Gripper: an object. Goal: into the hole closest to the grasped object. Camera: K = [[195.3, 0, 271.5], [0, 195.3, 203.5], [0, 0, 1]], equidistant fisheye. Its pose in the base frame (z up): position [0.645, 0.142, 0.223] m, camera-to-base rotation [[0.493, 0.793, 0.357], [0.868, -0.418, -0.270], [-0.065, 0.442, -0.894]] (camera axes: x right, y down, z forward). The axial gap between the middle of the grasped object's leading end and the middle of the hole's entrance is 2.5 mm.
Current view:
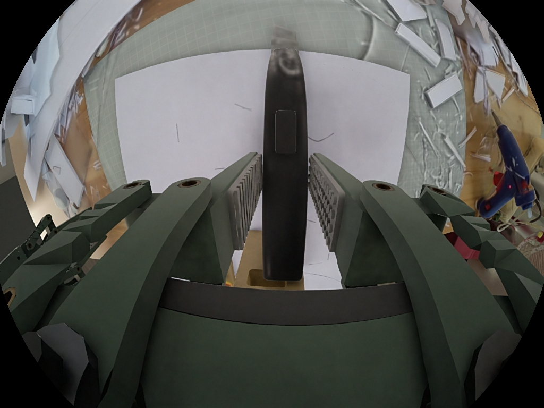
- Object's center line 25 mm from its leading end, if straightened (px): (284, 250)

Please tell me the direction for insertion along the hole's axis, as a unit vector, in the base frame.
[0.87, -0.50, 0.00]
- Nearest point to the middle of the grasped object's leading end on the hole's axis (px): (267, 275)

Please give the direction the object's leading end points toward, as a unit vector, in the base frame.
[0.86, -0.47, 0.21]

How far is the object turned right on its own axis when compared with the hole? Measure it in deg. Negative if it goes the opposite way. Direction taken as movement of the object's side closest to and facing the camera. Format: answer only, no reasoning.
0.0
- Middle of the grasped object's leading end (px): (282, 275)
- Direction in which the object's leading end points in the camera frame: [0.00, 0.97, 0.25]

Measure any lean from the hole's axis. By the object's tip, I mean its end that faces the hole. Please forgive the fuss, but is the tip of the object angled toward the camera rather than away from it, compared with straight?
Yes
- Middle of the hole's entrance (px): (267, 278)
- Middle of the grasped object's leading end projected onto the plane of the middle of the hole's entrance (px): (282, 277)
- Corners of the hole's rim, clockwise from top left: (249, 268), (286, 270), (286, 287), (246, 285)
